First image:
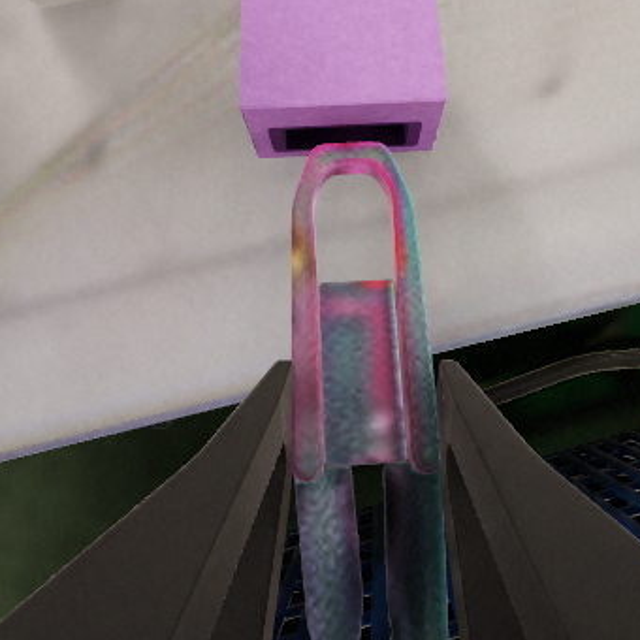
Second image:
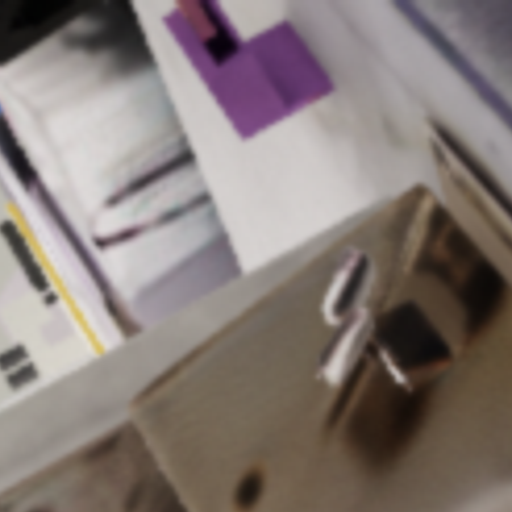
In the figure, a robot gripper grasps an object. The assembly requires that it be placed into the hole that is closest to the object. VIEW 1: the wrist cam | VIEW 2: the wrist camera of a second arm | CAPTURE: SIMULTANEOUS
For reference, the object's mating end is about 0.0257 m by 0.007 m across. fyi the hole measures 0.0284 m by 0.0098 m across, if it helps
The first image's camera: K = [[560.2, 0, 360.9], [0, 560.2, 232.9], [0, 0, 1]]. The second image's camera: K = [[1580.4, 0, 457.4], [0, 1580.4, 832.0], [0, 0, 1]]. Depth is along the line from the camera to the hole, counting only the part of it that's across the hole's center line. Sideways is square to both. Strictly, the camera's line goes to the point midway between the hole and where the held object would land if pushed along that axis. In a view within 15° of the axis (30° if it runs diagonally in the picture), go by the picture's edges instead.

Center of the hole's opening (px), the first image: [345, 137]
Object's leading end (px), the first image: [349, 148]
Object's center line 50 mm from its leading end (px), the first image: [362, 377]
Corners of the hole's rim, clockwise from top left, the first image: [280, 129], [409, 124], [405, 144], [286, 149]
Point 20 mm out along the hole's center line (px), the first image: [349, 219]
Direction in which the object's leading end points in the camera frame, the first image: [-0.06, -0.94, 0.32]
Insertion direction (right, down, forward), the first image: [-0.05, -0.95, 0.32]
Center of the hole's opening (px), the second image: [211, 31]
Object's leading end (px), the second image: [203, 26]
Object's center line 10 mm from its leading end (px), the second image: [192, 9]
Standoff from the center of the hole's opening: 0.38 cm
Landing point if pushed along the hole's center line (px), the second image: [207, 32]
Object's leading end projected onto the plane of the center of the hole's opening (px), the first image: [348, 133]
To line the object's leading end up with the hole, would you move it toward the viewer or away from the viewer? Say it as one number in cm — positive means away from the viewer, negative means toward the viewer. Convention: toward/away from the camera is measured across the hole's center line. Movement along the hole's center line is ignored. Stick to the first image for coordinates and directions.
0.17
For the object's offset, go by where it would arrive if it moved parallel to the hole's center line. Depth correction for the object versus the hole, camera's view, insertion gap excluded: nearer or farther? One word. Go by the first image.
farther
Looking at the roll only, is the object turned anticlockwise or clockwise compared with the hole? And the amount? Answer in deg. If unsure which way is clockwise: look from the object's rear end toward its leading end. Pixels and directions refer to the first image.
Clockwise, 2 deg
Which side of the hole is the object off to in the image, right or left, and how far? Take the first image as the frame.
Right, 0.7 mm
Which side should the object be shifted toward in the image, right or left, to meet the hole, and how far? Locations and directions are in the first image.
Left, 0.7 mm
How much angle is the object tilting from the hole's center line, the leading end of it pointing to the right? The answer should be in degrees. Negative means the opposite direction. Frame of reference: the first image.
0
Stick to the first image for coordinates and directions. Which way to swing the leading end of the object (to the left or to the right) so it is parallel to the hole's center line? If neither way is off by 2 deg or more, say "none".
none
